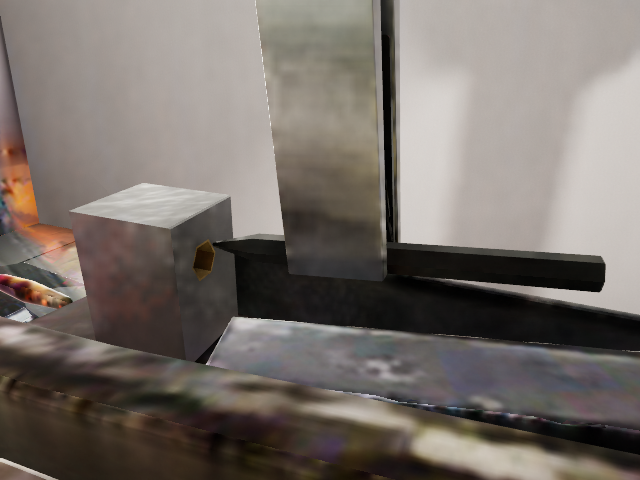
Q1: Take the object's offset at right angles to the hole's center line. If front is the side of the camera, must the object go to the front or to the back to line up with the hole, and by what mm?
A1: To the front, 2 mm.

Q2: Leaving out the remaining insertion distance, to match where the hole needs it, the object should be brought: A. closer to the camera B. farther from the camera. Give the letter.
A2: A

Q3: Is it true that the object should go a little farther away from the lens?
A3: No

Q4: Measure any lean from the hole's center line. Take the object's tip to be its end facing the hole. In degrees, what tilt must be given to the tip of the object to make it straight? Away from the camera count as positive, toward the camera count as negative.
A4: -2°

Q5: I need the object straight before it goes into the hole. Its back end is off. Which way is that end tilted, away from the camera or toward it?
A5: Toward the camera.

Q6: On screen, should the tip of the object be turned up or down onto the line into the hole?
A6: up

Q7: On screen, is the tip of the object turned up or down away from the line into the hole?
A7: down

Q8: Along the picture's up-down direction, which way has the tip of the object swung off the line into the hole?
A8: Downward

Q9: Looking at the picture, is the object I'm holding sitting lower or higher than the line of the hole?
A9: higher

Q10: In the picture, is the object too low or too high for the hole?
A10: It's too high in the picture.
